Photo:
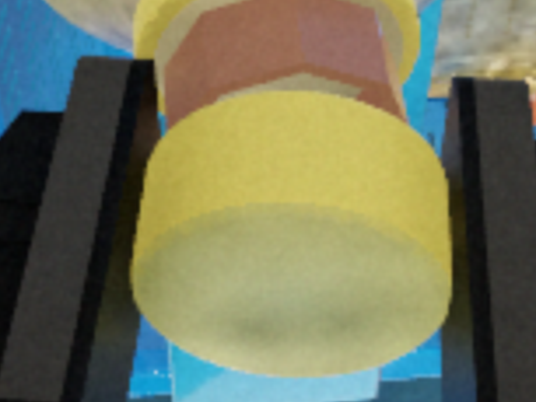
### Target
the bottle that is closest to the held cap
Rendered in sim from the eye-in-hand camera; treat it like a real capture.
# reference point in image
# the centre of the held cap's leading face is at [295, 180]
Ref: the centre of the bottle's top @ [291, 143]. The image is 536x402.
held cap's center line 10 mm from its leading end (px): [292, 268]
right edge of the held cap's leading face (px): [446, 178]
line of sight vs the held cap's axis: 53.5°
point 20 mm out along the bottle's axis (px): [316, 325]
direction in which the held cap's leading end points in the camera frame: [0.05, -0.70, 0.71]
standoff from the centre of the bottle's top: 2.8 mm
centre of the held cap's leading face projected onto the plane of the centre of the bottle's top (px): [292, 157]
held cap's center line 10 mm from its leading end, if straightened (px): [308, 268]
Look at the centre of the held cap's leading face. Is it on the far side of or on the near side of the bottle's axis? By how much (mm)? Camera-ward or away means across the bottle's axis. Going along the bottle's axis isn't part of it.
2.3 mm to the far side
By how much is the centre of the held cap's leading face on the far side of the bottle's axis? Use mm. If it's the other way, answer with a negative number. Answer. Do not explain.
2.3
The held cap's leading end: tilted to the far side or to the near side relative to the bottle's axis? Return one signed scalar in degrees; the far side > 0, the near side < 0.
1.4
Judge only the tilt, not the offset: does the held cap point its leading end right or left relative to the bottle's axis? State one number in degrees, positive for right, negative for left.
8.5
